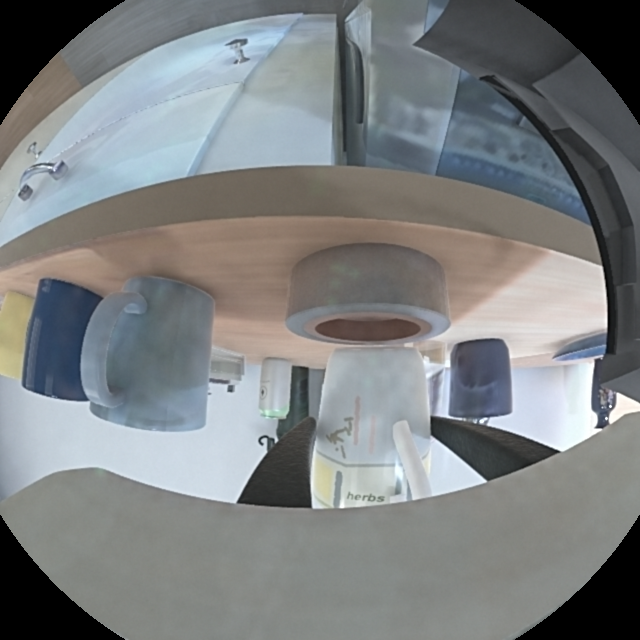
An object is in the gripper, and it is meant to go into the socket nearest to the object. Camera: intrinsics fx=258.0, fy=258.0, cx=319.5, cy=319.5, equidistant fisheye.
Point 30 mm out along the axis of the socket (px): (366, 387)
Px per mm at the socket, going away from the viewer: 0.4
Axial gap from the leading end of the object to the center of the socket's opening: 8 mm
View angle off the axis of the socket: 77 degrees

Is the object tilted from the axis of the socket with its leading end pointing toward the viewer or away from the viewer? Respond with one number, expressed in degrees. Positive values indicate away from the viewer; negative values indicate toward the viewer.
-12
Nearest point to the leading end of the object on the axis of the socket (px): (367, 345)
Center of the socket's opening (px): (367, 331)
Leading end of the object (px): (375, 347)
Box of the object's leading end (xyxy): [333, 346, 418, 350]
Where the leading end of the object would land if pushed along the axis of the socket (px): (375, 334)

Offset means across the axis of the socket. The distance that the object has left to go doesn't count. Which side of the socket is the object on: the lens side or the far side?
the far side
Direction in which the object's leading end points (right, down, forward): [0.00, -1.00, 0.07]
